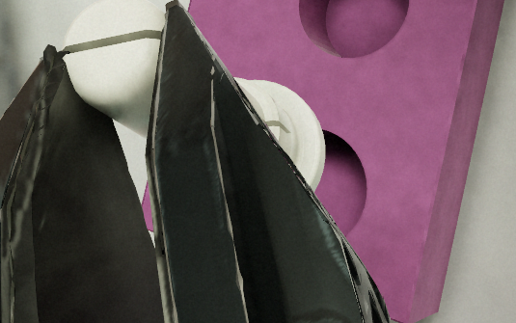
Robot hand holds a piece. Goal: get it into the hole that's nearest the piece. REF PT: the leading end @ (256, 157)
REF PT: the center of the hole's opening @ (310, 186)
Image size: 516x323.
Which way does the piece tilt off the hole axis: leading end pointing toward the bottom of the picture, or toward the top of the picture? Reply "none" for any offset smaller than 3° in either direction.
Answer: Down
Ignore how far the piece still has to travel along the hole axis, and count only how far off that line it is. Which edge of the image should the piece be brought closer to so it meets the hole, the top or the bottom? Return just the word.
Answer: bottom
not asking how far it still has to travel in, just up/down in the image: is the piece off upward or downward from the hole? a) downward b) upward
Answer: b
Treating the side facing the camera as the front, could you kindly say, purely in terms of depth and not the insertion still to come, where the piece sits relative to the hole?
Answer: In front of it
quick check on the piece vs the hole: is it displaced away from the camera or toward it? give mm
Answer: toward the camera, 15.0 mm
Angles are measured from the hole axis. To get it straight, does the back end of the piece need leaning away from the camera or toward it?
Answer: Away from the camera
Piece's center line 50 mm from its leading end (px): (135, 64)
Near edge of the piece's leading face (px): (327, 163)
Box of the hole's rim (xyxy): [258, 128, 366, 246]
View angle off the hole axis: 23°
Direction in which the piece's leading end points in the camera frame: [0.39, 0.38, 0.84]
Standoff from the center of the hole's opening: 62.3 mm
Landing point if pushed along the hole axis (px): (365, 169)
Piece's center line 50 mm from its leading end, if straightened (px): (91, 139)
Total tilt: 14°
